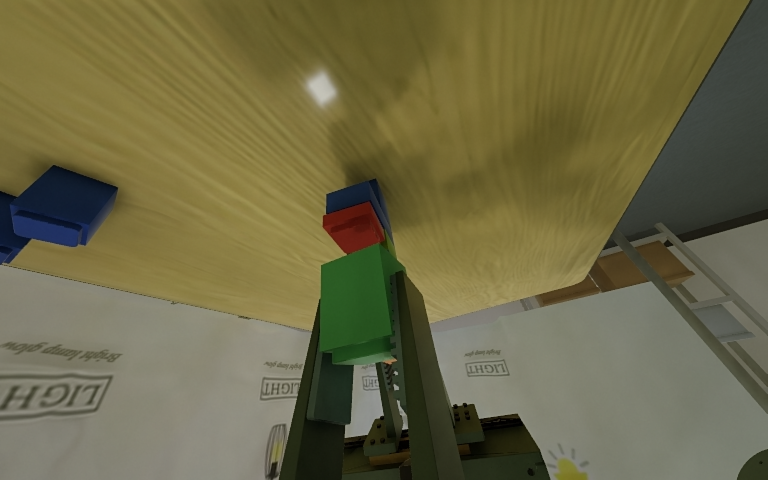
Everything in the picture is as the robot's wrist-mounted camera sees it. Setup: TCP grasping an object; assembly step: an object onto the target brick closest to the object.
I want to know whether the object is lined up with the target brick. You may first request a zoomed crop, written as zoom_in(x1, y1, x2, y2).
zoom_in(170, 100, 500, 430)
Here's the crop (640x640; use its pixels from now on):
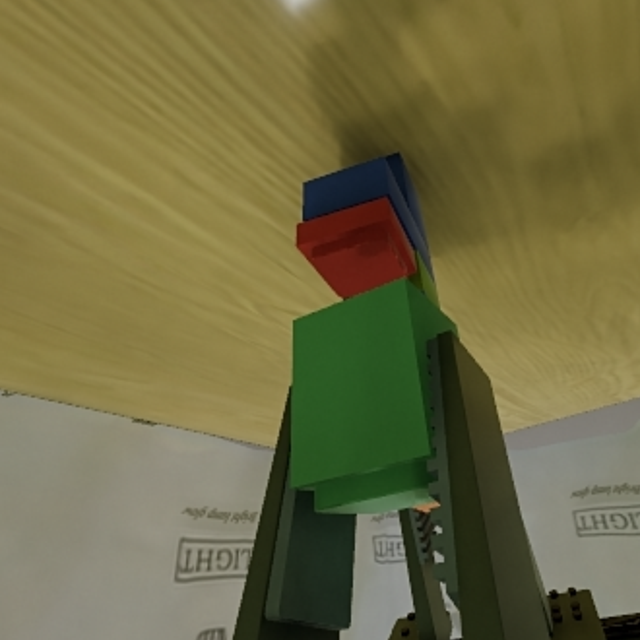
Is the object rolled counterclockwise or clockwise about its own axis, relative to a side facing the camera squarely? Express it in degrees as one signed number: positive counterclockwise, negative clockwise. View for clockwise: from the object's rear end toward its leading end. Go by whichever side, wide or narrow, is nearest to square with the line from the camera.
+28
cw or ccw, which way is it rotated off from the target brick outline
ccw
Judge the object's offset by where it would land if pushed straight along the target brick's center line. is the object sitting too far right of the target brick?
yes
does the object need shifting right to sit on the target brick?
no
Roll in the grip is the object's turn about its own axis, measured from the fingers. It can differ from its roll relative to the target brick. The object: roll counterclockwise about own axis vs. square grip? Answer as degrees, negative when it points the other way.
0
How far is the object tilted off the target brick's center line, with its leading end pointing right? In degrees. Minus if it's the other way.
0
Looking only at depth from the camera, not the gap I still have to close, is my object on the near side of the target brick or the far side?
It's on the near side.
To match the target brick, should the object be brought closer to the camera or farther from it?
Farther
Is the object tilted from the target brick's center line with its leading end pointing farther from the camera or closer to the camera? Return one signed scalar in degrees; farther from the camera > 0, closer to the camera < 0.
-2
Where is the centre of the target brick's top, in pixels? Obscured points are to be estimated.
[361, 271]
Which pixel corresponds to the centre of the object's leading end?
[379, 322]
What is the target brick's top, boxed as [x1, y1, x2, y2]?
[305, 236, 410, 300]
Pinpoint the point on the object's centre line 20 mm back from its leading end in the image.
[387, 395]
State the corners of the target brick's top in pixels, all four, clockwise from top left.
[305, 260], [386, 236], [410, 281], [340, 300]
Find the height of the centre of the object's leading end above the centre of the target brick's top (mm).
30
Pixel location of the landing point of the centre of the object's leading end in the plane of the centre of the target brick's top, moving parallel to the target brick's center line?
[371, 236]
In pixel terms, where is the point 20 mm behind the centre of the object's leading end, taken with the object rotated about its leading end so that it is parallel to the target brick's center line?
[386, 395]
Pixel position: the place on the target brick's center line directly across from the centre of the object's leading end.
[367, 352]
